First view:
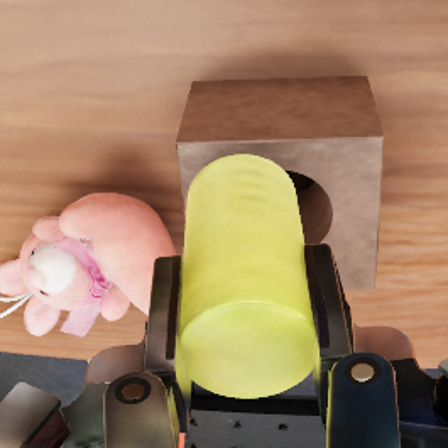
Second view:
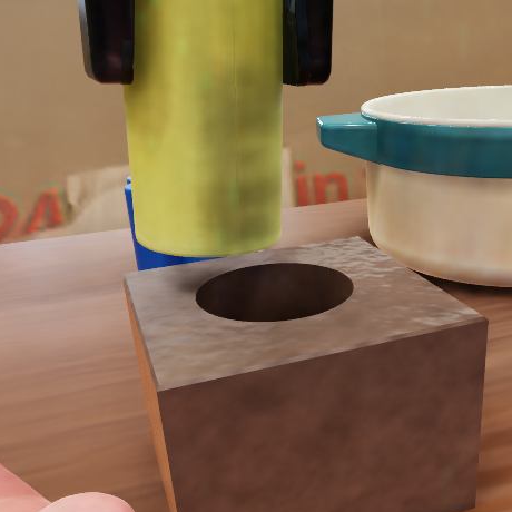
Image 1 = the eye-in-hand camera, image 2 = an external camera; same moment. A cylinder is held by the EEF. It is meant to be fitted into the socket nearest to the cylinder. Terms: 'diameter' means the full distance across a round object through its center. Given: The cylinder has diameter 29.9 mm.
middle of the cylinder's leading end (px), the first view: [241, 200]
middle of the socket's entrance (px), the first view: [278, 216]
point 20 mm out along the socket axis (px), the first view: [278, 258]
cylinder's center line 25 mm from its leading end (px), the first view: [244, 257]
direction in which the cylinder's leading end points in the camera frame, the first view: [0.00, -0.46, 0.89]
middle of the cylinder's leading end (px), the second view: [209, 236]
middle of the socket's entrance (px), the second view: [274, 289]
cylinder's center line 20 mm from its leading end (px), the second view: [206, 138]
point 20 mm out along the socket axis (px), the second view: [267, 191]
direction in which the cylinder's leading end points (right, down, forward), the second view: [-0.03, 0.92, 0.39]
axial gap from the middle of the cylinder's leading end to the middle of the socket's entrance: 9.2 mm
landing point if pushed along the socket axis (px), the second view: [214, 278]
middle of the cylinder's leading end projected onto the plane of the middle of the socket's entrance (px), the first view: [243, 182]
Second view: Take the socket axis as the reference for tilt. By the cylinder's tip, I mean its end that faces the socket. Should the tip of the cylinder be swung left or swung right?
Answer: It should be swung right.
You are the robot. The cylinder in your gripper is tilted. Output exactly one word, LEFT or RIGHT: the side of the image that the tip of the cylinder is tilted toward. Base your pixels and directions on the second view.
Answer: LEFT
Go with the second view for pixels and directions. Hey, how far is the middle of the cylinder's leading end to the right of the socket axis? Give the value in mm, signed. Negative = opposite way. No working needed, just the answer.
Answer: -12.2
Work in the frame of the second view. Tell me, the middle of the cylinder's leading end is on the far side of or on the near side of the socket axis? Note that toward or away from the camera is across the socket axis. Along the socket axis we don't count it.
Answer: far side
